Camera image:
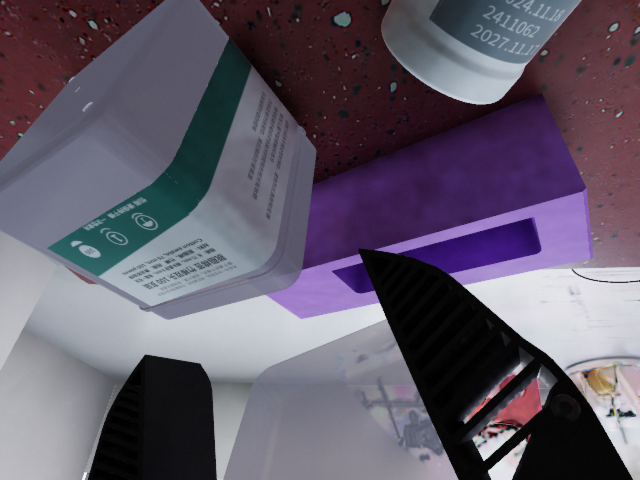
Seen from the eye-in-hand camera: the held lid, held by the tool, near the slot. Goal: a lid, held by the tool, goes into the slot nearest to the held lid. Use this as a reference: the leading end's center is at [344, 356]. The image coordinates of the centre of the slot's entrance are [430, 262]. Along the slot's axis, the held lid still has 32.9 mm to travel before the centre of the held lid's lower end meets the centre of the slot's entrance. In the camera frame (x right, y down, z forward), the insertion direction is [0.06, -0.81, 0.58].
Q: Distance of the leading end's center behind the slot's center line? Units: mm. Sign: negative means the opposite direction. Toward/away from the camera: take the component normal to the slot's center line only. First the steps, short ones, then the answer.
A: Leading end at [344, 356], slot at [430, 262]
Gap along the axis ≈ 32.9 mm
Pushed straight in, it lands at [346, 279]
Its miss has a component of 14.5 px away from the viewer
Scale that way ≈ 1.27 px/mm
Offset = 14.5 / 1.27 = 11.4 mm
=> +11.4
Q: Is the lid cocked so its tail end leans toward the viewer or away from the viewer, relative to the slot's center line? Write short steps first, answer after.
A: If it were straight, the lid would be seen about 71° from end-on
It's seen about 42° from end-on
Its tail end leans 71 - 42 = 29° toward the viewer, so its leading end points away from the viewer
=> toward
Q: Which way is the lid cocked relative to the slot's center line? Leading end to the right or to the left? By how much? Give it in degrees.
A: left, 3°
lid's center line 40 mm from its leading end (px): [341, 455]
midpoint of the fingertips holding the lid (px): [264, 288]
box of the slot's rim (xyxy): [331, 216, 543, 294]
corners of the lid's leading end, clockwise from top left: [263, 368], [412, 307], [432, 342], [287, 397]
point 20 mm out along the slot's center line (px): [436, 309]
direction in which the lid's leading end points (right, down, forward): [0.08, -0.43, 0.90]
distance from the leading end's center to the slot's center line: 36.0 mm
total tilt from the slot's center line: 29°
